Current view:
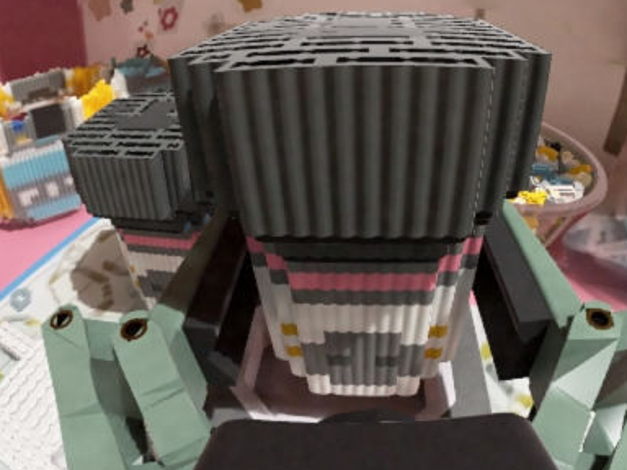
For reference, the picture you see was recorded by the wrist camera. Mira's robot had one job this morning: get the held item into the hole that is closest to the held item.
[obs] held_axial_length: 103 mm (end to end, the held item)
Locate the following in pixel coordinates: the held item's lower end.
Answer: (365, 335)
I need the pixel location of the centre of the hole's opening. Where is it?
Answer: (343, 357)
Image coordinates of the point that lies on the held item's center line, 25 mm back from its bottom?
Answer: (365, 284)
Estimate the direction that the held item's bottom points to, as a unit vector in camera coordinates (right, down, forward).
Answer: [0.03, 0.87, 0.49]
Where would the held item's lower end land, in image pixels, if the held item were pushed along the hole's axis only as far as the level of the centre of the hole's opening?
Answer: (364, 344)
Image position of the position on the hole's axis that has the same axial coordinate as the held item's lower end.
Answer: (344, 349)
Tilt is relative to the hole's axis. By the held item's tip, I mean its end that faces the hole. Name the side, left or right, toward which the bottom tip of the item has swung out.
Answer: right
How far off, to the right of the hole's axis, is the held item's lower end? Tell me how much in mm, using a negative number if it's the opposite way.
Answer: 6.7
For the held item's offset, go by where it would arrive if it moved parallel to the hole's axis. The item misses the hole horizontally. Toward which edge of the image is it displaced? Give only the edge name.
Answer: right
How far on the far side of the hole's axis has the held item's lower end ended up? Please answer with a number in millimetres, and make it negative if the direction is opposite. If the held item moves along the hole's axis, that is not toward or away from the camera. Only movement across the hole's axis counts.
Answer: 7.1
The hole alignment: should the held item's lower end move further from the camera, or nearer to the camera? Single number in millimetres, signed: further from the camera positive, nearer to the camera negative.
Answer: -7.1
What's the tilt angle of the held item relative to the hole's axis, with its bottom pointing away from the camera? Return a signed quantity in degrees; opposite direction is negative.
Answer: -0.9
